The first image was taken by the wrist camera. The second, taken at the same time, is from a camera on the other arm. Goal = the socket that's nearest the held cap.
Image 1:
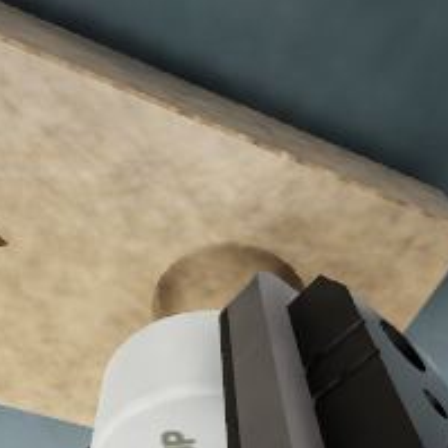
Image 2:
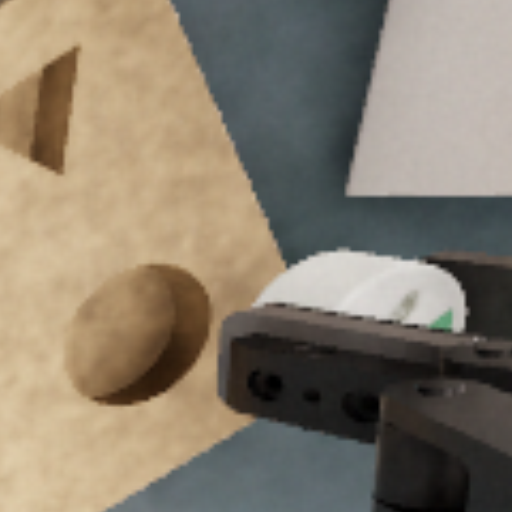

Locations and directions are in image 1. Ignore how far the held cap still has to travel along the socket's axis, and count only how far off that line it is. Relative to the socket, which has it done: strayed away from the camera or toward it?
toward
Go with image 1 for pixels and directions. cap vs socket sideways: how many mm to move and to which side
2.7 mm, right
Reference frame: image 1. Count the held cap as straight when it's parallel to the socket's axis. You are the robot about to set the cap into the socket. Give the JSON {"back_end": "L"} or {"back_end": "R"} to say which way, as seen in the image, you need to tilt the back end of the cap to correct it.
{"back_end": "L"}
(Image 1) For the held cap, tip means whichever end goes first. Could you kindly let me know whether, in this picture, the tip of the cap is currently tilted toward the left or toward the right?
The tip is tilted toward the left.
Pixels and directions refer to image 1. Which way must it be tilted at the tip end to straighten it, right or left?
right
